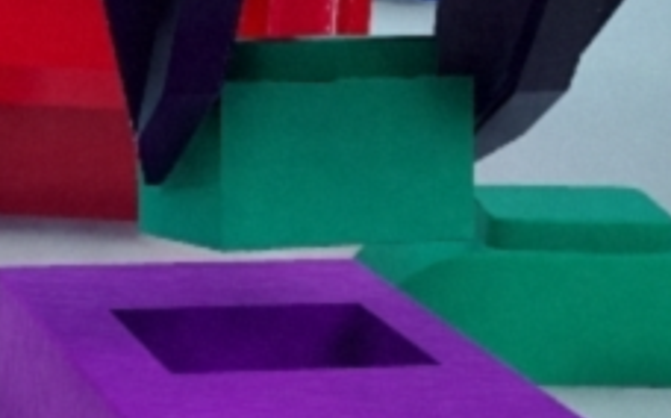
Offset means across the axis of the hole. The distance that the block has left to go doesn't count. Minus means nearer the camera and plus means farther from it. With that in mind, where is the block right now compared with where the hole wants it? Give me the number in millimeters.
+6.2 mm

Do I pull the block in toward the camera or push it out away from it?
Pull it in toward the camera, 6.2 mm.

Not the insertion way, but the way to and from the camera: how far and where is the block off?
6.2 mm too far from the camera

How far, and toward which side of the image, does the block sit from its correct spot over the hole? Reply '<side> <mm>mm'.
right 3.3mm

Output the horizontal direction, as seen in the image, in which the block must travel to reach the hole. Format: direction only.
left

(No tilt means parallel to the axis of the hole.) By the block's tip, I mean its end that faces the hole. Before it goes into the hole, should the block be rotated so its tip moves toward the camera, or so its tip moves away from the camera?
It should be rotated so its tip moves away from the camera.

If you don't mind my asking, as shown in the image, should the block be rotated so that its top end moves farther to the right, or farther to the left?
Its top end should move 3.2° farther to the right.
